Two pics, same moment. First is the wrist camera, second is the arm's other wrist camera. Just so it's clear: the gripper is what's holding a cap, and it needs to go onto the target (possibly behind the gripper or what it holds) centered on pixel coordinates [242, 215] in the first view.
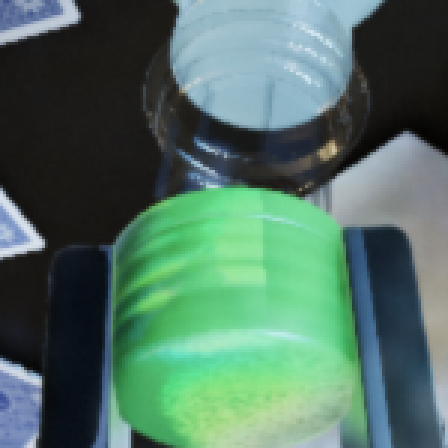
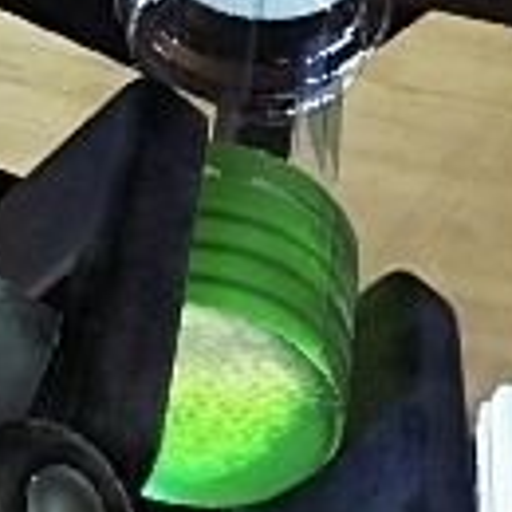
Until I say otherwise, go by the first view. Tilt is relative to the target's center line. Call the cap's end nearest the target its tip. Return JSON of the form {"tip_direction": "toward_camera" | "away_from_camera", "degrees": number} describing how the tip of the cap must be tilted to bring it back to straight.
{"tip_direction": "away_from_camera", "degrees": 4.4}
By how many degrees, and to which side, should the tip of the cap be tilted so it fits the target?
7.1° to the right
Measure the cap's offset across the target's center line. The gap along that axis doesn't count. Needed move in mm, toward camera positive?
-0.9 mm
